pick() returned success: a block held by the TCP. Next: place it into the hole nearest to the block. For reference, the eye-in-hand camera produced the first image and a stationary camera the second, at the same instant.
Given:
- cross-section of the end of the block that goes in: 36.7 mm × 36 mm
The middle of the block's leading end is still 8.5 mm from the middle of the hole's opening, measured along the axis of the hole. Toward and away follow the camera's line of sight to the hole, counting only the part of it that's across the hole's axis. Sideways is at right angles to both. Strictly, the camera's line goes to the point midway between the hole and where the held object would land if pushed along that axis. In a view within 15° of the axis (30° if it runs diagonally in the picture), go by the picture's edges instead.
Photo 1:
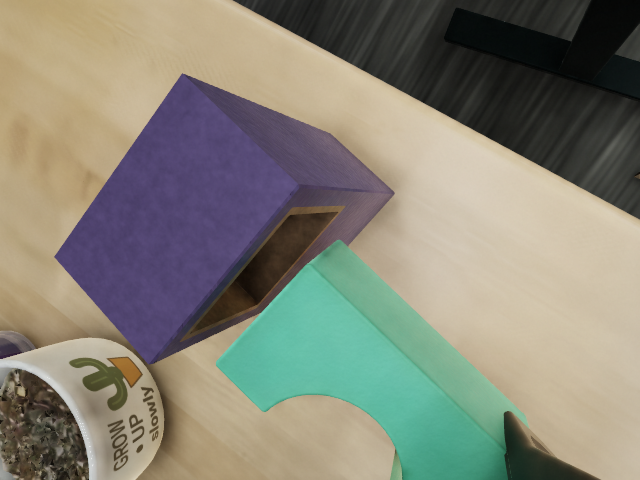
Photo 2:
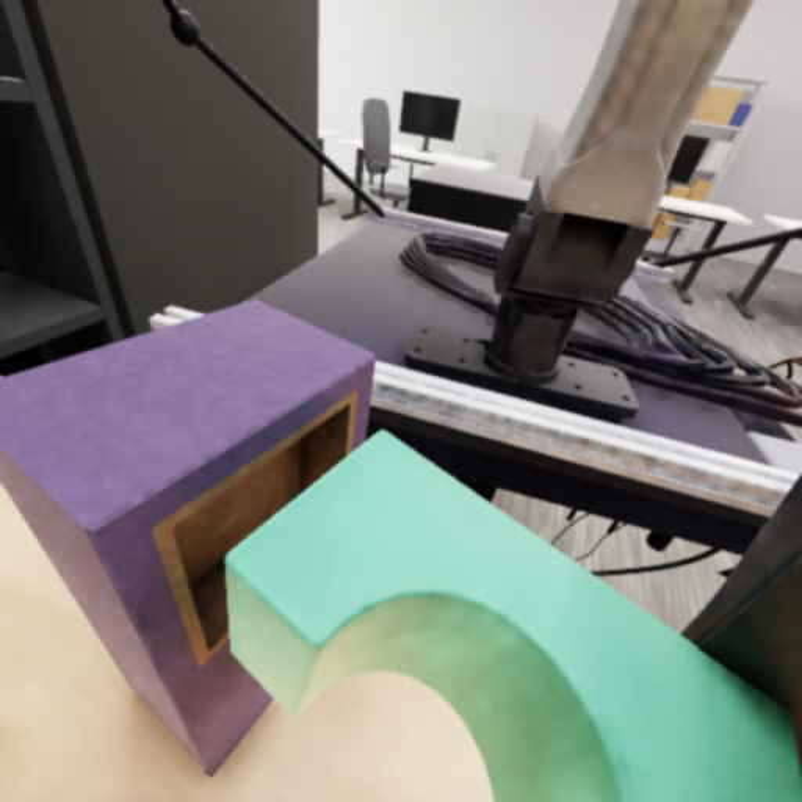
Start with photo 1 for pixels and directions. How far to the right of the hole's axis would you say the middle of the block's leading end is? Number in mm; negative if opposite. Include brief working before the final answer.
Leading end at x=281, y=295, hole at x=271, y=267
Gap along the axis ≈ 8.5 mm
Pushed straight in, it lands at x=260, y=273
Its miss has a component of 12.5 px left
Scale that way ≈ 3.61 px/mm
Offset = 12.5 / 3.61 = 3.5 mm
So: -3.5
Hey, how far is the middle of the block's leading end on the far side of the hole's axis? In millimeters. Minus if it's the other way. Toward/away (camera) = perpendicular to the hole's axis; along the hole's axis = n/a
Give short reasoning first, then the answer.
Photo 1: leading end at x=281, y=295, hole at x=271, y=267
Photo 2: leading end at x=306, y=536, hole at x=282, y=522
Let g be the gap along the axis, d the offset away from photo 1's camera, and s the offset to the right in photo 1
s ≈ -3.5 mm
In photo 1 it looks 7.5 mm out along the axis: 0.98 g + 0.22 d = 7.5
In photo 2 it looks -0.6 mm across the axis (down is positive): 0.76 d - 0.65 s = -0.6
Solving: g = 8.5 mm, d = -3.8 mm
So: -3.8
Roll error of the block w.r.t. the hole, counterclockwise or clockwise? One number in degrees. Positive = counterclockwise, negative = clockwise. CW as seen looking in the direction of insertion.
1
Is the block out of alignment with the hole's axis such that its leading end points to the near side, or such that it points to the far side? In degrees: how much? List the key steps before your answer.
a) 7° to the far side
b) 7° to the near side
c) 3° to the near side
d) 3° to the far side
Leading end at x=281, y=295
50 mm back along its center line: x=415, y=426
If it were straight, that would be at x=416, y=434
The difference has a component of 4.6 px to the far side
At about 0.74 px/mm, that's 4.6 / 0.74 = 6.2 mm
Its rear end leans asin(6.2 / 50) = 7° that way, so its leading end points to the near side
So: b
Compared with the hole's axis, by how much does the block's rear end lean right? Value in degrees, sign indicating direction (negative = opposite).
1
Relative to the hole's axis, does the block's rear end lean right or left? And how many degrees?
Right, 1°
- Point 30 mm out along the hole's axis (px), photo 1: x=346, y=343
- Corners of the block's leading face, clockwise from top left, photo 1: x=307, y=262, x=339, y=237, x=262, y=319, x=212, y=364
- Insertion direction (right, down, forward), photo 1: [-0.70, -0.69, 0.19]
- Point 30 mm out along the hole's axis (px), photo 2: x=400, y=607
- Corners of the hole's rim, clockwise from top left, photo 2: x=171, y=527, x=350, y=402, x=339, y=519, x=208, y=652
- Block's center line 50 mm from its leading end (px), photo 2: x=539, y=736
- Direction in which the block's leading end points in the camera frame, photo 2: [-0.80, -0.52, 0.30]
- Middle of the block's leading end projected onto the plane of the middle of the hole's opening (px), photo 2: x=275, y=513
